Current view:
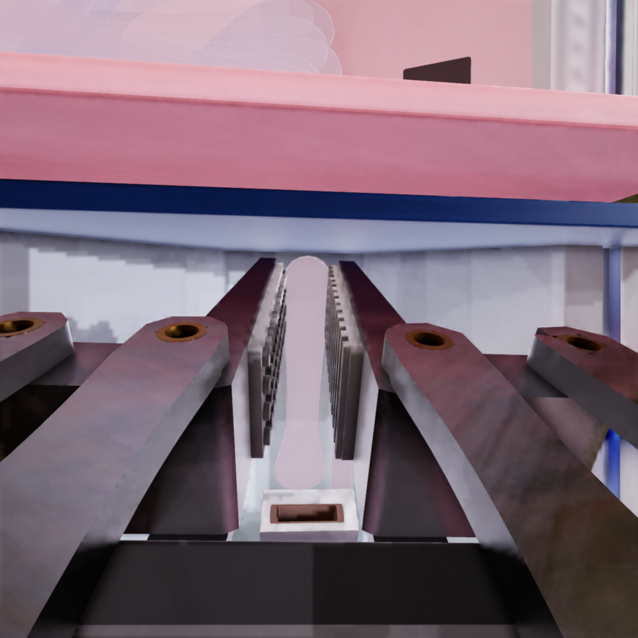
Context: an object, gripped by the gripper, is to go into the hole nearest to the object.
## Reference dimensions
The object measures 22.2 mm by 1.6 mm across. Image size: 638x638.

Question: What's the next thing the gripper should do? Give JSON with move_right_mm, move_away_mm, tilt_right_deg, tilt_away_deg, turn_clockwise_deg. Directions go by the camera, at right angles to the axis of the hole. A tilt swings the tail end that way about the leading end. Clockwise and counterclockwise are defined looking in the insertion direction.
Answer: {"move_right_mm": 4.3, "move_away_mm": -7.1, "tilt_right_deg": 1, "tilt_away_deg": 5, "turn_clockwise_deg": 2}
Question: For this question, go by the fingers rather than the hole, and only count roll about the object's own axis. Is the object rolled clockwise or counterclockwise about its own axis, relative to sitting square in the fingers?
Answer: Counterclockwise
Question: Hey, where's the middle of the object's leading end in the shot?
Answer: (299, 489)
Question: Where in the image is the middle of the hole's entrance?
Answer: (307, 513)
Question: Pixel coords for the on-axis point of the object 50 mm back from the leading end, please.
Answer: (302, 423)
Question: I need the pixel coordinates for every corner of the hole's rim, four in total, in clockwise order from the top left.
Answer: (277, 506), (336, 505), (337, 520), (276, 521)
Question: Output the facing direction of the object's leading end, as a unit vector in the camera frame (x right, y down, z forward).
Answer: [-0.05, 0.79, 0.61]
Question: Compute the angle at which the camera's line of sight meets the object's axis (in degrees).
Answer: 28°
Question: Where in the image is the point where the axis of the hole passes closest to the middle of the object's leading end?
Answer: (308, 504)
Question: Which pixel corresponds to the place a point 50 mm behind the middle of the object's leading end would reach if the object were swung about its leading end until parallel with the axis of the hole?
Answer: (305, 413)
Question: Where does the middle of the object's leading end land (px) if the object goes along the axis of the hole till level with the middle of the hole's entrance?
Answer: (299, 498)
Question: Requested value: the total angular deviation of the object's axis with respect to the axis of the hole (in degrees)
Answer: 5°
